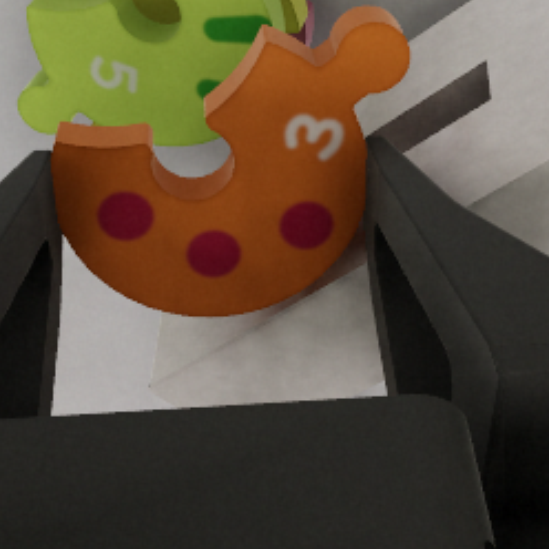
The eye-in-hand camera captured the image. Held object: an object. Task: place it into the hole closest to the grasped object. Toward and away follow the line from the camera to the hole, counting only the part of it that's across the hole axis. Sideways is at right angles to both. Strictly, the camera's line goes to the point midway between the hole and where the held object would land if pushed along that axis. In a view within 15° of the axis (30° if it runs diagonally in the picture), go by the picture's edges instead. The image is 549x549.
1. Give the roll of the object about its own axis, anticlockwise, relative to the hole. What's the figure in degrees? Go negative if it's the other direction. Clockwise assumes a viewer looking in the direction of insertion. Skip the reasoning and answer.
17.8
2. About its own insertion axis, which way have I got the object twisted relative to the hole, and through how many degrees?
Counterclockwise, through 17.8 degrees.
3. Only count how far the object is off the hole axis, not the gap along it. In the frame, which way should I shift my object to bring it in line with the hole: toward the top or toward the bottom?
top
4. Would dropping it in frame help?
No
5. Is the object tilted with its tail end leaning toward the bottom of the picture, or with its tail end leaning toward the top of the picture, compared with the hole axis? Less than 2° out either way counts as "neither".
Up
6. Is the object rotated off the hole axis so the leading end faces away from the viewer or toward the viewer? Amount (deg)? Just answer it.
Toward, 5.0°
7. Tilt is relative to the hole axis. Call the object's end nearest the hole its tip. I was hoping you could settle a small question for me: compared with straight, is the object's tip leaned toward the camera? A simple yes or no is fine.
Yes
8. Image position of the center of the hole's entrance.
[371, 152]
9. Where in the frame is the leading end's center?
[303, 275]
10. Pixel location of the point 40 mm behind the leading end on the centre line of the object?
[148, 100]
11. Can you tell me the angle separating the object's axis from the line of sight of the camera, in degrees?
62.3°
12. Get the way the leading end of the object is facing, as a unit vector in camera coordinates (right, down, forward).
[0.58, 0.69, 0.43]
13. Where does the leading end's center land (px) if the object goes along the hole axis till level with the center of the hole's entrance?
[308, 279]
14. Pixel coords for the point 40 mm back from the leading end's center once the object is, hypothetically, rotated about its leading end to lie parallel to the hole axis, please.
[120, 141]
